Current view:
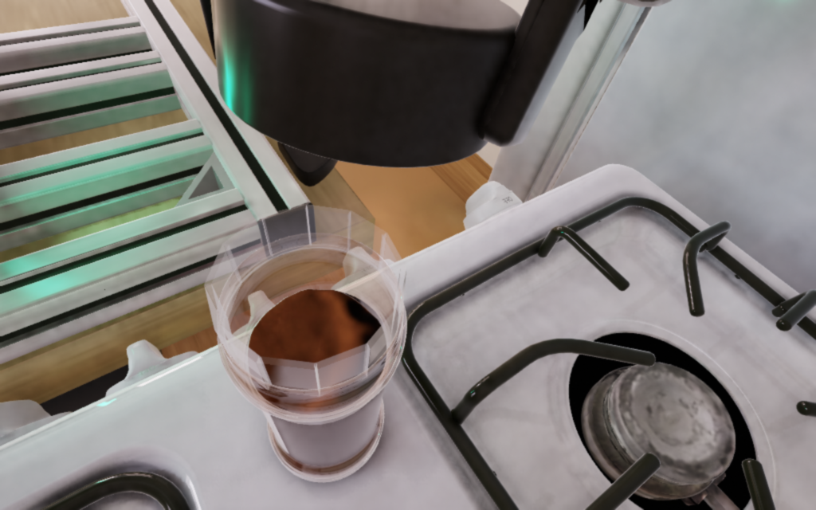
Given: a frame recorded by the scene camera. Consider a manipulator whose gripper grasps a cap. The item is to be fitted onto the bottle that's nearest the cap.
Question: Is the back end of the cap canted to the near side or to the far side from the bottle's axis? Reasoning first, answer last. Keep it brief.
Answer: If it were straight, the cap would be seen about 58° from end-on
It's seen about 68° from end-on
Its back end leans 68 - 58 = 10° to the far side, so its lower end points to the near side
=> Far side

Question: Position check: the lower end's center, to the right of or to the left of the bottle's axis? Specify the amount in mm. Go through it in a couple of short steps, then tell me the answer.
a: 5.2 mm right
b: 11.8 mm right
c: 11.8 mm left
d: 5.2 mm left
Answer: Lower end at (363, 97), bottle at (310, 275)
Gap along the axis ≈ 33.8 mm
Pushed straight on, it lands at (359, 218)
Its miss has a component of 50.2 px right
Scale that way ≈ 4.25 px/mm
Offset = 50.2 / 4.25 = 11.8 mm
=> b

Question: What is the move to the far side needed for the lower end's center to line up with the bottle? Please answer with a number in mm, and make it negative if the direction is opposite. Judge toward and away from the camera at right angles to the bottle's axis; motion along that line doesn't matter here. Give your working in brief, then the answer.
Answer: Lower end at (363, 97), bottle at (310, 275)
Gap along the axis ≈ 33.8 mm
Pushed straight on, it lands at (359, 218)
Its miss has a component of 55.6 px to the far side
Scale that way ≈ 3.29 px/mm
Offset = 55.6 / 3.29 = 16.9 mm
=> -16.9

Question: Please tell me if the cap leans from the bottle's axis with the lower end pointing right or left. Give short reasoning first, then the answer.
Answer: Lower end at (363, 97)
10 mm back along its center line: (371, 40)
If it were straight, that would be at (365, 44)
The difference has a component of 5.9 px right
At about 5.87 px/mm, that's 5.9 / 5.87 = 1.0 mm
Its back end leans asin(1.0 / 10) = 6° that way, so its lower end points left
=> Left
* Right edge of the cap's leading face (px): (486, 114)
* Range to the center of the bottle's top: 9.5 cm
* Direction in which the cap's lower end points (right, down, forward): [-0.20, 0.73, 0.66]
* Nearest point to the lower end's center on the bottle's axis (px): (296, 155)
